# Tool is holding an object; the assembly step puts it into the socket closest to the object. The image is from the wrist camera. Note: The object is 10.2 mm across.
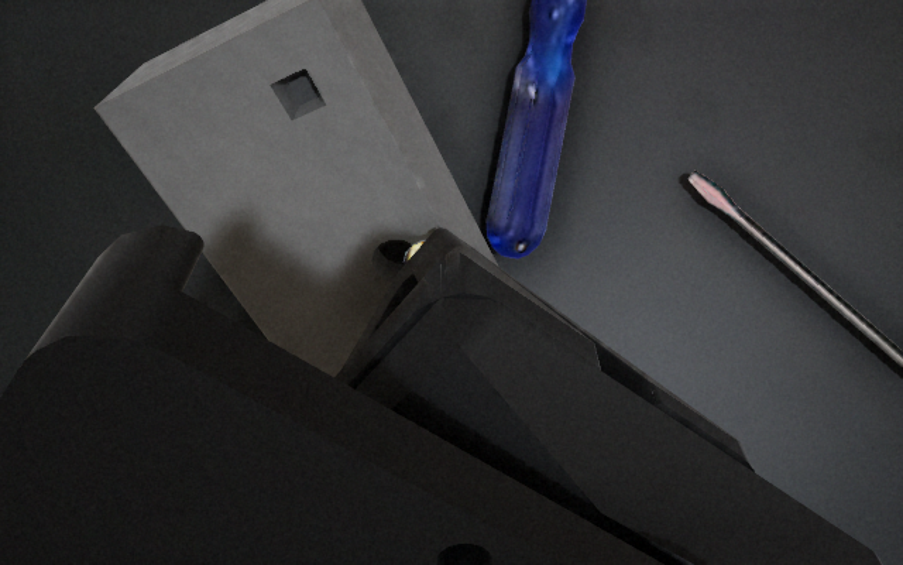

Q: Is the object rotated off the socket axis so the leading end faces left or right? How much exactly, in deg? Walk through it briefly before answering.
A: Leading end at [427, 257]
10 mm back along its center line: [430, 281]
If it were straight, that would be at [423, 285]
The difference has a component of 6.9 px right
At about 5.06 px/mm, that's 6.9 / 5.06 = 1.4 mm
Its rear end leans asin(1.4 / 10) = 8° that way, so its leading end points left
Final answer: Left, 8 deg

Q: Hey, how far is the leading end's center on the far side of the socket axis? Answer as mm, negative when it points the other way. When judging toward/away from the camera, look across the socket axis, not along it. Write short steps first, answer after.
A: Leading end at [427, 257], socket at [397, 262]
Gap along the axis ≈ 0.6 mm
Pushed straight in, it lands at [427, 256]
Its miss has a component of 11.0 px closer to the camera
Scale that way ≈ 3.98 px/mm
Offset = 11.0 / 3.98 = 2.8 mm
Final answer: -2.8

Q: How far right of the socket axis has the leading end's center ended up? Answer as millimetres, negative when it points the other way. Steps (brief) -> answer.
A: Leading end at [427, 257], socket at [397, 262]
Gap along the axis ≈ 0.6 mm
Pushed straight in, it lands at [427, 256]
Its miss has a component of 28.2 px right
Scale that way ≈ 4.77 px/mm
Offset = 28.2 / 4.77 = 5.9 mm
Final answer: 5.9
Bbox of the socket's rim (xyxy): [372, 239, 423, 283]
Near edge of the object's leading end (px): [431, 236]
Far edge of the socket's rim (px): [394, 283]
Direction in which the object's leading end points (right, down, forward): [-0.10, -0.50, 0.86]
